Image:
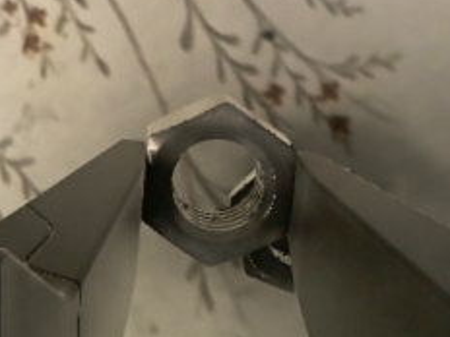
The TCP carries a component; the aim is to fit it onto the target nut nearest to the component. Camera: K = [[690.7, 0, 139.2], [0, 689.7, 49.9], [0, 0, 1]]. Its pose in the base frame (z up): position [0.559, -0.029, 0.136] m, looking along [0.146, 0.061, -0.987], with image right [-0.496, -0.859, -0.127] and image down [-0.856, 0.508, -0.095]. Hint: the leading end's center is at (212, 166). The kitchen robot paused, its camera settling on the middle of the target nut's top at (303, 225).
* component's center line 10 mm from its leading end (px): (217, 184)
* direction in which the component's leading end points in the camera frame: [0.02, -0.10, 0.99]

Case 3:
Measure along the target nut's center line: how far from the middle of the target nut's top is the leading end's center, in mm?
Can't tell exactly from nearly end-on: roughly 0 to 12 mm. A side view would settle it.
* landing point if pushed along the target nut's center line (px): (213, 164)
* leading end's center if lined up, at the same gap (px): (306, 229)

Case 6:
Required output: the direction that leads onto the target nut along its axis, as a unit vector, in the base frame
[0.00, 0.00, -1.00]

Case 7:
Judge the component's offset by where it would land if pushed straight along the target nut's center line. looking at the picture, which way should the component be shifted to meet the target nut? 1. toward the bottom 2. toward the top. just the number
1

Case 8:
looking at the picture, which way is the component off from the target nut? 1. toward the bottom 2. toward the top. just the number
2

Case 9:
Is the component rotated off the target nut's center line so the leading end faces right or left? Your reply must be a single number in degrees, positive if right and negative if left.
-6

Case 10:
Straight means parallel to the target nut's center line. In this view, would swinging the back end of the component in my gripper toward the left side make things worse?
No

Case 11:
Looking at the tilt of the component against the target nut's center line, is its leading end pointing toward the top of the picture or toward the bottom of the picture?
up

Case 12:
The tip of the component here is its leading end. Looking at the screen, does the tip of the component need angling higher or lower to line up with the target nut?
Lower

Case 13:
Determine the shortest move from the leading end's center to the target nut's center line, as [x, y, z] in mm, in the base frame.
[-16.4, -8.1, 0.0]

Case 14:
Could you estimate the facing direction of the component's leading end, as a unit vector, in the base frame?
[0.22, -0.01, -0.97]
